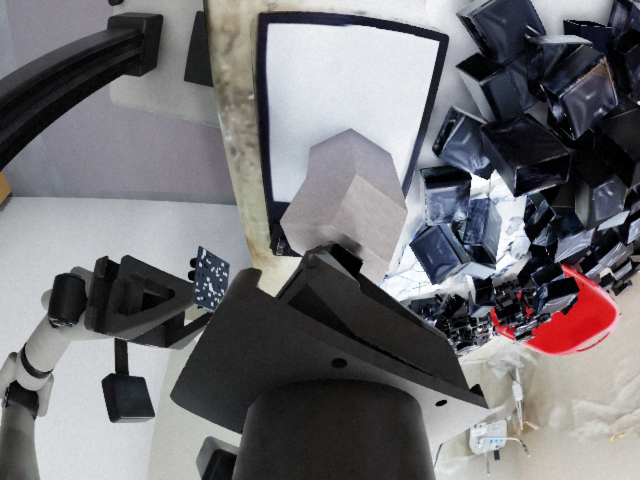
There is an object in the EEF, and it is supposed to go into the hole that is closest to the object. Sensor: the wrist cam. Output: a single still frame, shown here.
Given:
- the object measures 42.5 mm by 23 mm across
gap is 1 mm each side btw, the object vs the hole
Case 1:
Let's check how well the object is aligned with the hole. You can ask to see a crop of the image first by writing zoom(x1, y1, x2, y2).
zoom(300, 200, 400, 300)
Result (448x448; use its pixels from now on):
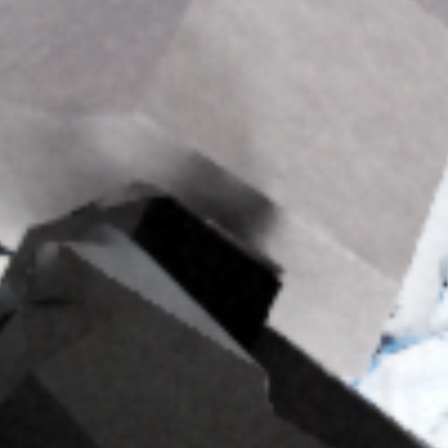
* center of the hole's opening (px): (149, 251)
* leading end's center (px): (148, 249)
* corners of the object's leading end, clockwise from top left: (24, 223), (166, 186), (291, 279), (133, 299)
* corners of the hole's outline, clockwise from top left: (28, 232), (142, 177), (292, 272), (153, 308)
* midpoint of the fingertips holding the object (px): (161, 310)
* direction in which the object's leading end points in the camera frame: [0.43, -0.82, 0.37]
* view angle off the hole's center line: 71°

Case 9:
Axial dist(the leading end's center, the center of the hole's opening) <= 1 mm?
yes
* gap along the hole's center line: 1 mm
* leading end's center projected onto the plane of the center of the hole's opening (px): (150, 245)
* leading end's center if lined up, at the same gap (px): (146, 255)

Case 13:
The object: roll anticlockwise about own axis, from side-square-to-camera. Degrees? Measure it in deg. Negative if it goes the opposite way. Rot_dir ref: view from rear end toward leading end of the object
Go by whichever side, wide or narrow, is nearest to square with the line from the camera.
-25

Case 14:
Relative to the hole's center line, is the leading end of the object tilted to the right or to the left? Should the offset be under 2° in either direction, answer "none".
none

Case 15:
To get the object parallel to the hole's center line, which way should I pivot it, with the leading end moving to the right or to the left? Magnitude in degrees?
1° left

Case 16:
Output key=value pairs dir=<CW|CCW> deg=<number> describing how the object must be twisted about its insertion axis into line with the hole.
dir=CCW deg=7
